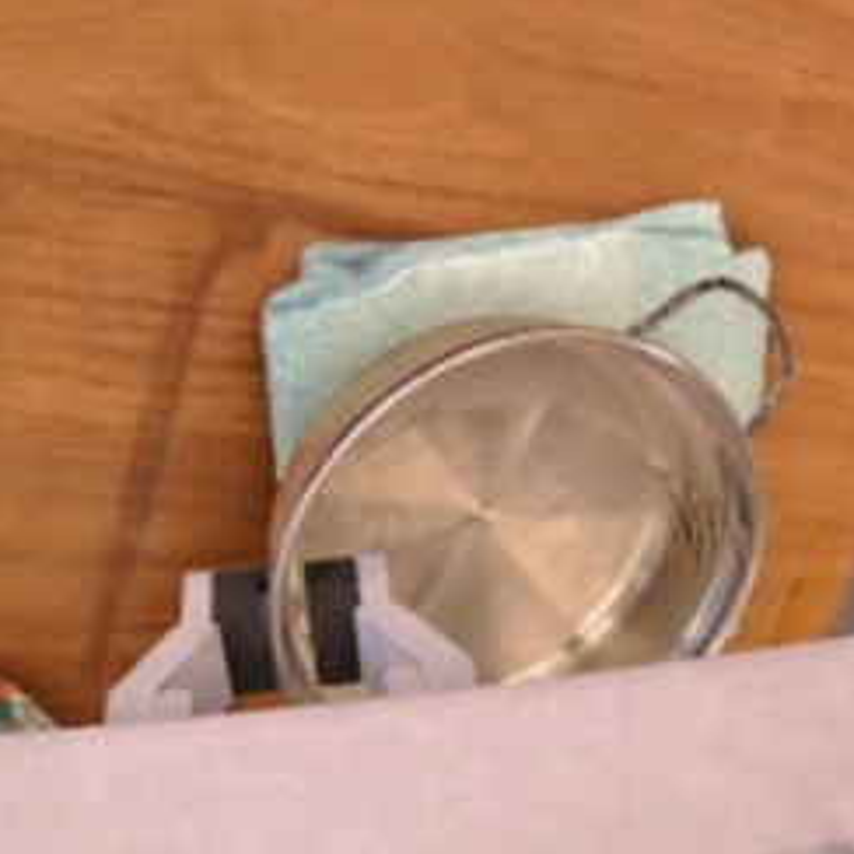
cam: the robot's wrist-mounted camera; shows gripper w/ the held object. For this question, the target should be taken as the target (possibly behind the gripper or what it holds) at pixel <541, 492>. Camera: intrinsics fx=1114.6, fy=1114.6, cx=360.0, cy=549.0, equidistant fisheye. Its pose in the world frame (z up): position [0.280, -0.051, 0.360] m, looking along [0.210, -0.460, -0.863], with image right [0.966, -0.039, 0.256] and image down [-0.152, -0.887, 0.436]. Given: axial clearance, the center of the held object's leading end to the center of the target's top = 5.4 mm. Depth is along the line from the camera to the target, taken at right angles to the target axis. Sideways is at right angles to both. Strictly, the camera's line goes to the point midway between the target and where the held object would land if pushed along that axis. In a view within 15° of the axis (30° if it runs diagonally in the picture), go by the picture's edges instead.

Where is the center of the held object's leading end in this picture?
(479,517)
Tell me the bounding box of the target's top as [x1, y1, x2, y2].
[270, 233, 775, 742]
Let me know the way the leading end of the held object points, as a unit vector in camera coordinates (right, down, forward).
[-0.25, -0.46, 0.85]
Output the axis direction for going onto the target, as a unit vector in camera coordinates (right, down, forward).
[-0.26, -0.44, 0.86]
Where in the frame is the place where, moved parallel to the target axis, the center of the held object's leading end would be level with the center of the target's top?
(470,506)
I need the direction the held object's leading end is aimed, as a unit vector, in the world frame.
[0.00, 0.02, -1.00]
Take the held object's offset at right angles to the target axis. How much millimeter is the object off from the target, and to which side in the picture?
13.2 mm to the left
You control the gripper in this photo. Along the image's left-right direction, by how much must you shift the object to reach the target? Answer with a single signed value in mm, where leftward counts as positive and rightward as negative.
-13.2 mm
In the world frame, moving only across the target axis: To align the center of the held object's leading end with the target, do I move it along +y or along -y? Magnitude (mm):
+y, 1.0 mm
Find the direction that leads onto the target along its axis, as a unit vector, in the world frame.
[0.00, 0.00, -1.00]
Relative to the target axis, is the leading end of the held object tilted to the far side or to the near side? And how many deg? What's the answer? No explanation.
Near side, 0.9°
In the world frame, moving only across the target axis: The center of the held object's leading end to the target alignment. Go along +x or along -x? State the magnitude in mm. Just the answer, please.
+x, 16.3 mm
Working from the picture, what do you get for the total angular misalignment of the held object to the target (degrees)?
1.4°
